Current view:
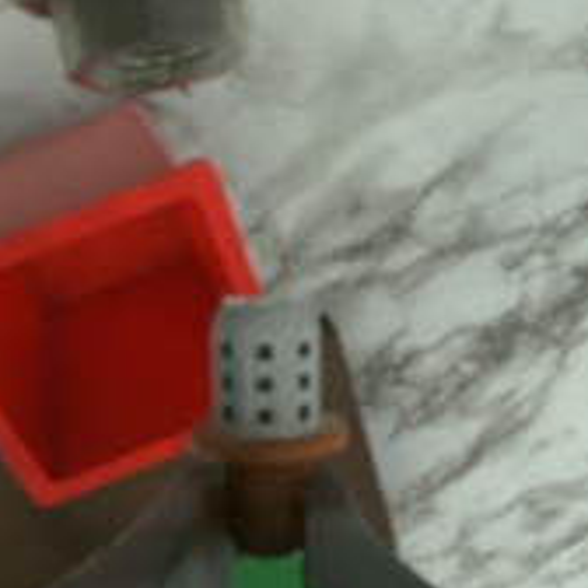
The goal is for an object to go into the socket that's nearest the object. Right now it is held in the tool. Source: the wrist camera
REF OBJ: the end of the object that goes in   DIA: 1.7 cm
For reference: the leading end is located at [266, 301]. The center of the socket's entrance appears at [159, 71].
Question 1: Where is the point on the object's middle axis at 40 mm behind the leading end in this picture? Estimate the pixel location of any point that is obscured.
[268, 536]
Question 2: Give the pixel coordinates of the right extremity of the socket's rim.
[223, 60]
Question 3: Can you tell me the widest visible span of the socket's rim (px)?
129 px
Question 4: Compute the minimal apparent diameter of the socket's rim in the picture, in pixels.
34 px
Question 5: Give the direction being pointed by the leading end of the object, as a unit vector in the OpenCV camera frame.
[0.00, -0.98, -0.20]
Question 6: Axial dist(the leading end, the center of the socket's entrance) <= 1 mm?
No
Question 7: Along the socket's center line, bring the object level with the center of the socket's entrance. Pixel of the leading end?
[223, 70]
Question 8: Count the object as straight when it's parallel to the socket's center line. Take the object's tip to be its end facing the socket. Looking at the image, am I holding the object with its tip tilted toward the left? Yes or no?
No
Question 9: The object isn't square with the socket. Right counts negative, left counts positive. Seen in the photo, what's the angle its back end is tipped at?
10°
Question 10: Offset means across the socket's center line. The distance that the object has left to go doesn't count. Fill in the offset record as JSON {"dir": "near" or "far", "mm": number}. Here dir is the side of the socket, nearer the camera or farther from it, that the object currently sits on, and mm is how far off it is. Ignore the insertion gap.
{"dir": "far", "mm": 6}
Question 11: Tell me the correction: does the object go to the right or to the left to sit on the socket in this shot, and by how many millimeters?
To the left, 9 millimeters
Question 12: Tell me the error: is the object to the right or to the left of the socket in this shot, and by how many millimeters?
To the right, 9 millimeters
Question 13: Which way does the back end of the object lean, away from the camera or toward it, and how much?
Away from the camera, 6 degrees.
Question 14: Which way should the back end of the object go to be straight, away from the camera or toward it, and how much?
Toward the camera, 6 degrees.
